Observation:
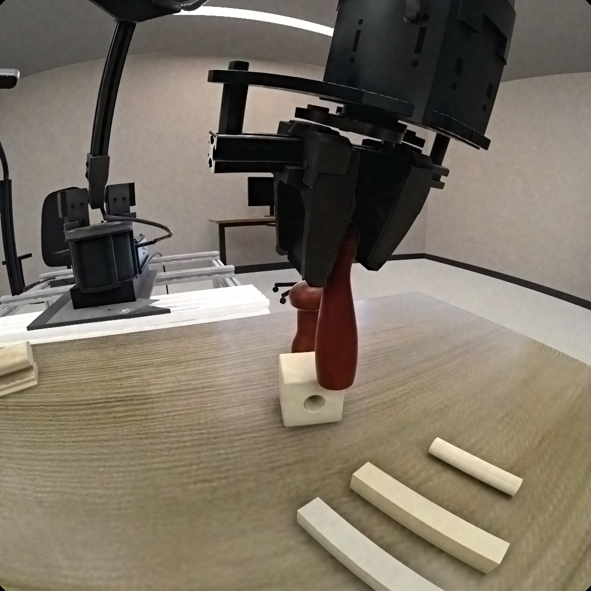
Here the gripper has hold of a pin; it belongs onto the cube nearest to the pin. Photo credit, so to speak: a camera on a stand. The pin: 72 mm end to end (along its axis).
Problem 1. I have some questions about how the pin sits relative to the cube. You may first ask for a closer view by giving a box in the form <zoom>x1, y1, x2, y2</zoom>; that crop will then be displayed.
<zoom>240, 200, 500, 460</zoom>
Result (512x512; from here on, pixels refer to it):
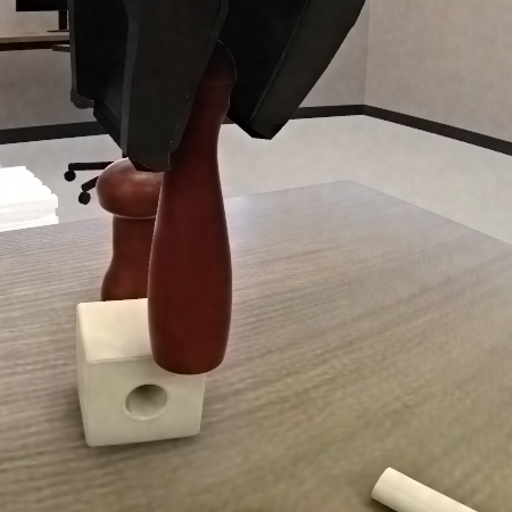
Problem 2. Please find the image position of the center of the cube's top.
(138, 323)
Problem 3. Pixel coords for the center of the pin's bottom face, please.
(188, 356)
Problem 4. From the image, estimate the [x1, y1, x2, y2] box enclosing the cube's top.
[75, 293, 209, 359]
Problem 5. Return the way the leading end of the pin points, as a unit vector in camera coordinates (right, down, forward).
[0.04, 0.96, 0.27]
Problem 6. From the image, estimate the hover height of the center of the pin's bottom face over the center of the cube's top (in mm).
1.2
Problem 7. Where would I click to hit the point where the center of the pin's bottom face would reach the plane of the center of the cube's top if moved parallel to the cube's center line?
(187, 360)
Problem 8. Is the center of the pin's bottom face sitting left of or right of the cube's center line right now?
Right
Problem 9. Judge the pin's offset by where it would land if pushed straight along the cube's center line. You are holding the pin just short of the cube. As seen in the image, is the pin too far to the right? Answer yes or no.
Yes
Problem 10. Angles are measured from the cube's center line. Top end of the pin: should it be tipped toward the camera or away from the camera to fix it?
toward
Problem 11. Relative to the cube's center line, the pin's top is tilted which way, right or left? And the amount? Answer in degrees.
2 degrees left
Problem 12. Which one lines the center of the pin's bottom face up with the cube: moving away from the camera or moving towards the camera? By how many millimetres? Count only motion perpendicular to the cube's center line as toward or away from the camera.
15.8 mm away
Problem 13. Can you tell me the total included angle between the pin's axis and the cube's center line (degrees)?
3
